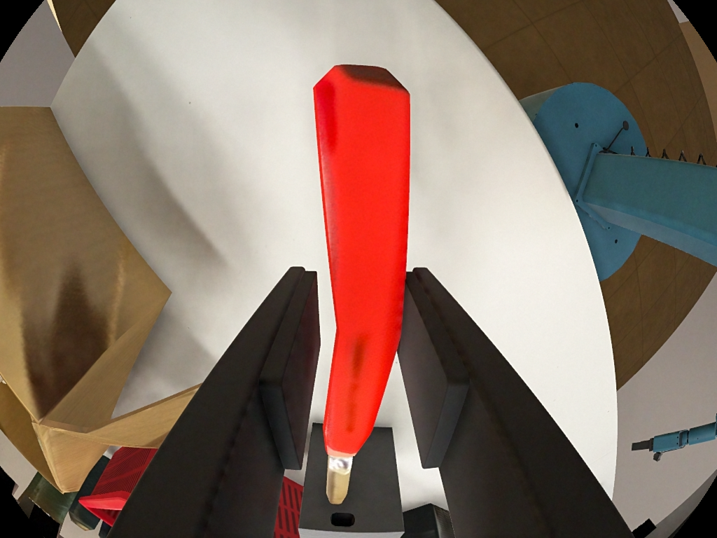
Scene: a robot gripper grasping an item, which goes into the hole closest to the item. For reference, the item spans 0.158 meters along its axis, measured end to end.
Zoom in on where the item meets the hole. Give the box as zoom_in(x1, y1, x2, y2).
zoom_in(280, 438, 380, 538)
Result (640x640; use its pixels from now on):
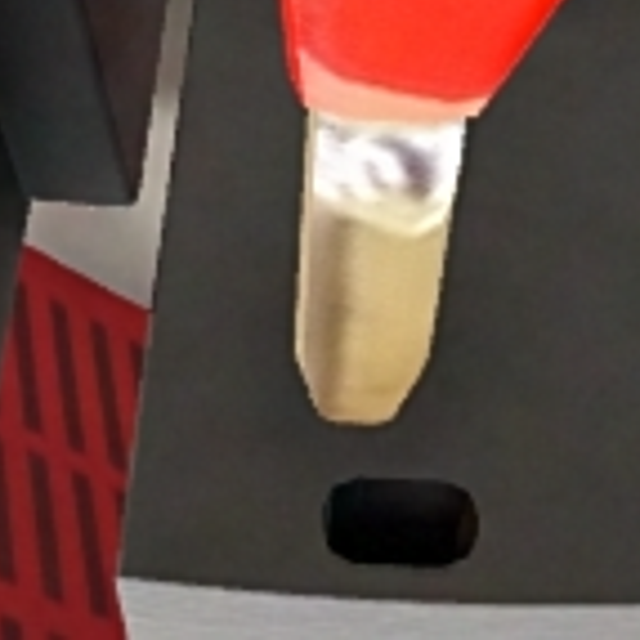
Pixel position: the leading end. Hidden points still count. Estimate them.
(356,401)
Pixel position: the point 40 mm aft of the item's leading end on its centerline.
(377,97)
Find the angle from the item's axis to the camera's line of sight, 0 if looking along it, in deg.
27.8°
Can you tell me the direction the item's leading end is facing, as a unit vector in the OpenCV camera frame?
[-0.08, 0.96, 0.27]
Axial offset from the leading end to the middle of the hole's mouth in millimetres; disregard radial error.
17 mm
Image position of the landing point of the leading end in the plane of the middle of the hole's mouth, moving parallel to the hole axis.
(347,475)
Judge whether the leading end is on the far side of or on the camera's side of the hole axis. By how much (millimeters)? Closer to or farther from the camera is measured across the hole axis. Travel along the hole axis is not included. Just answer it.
Far side, 4 mm
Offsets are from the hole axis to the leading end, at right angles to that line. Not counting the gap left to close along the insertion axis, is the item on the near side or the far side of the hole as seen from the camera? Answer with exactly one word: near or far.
far
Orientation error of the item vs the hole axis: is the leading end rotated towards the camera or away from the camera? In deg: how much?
Towards, 4.4°
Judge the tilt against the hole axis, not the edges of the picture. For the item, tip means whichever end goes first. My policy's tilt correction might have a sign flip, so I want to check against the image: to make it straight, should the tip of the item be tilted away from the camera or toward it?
The tip should be tilted away from the camera.
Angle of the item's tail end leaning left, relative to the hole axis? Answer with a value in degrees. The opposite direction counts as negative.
1.3
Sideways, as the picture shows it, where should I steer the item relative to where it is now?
Further right
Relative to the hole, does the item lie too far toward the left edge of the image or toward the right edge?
It lies too far toward the left edge.
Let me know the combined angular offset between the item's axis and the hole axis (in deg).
4.6°
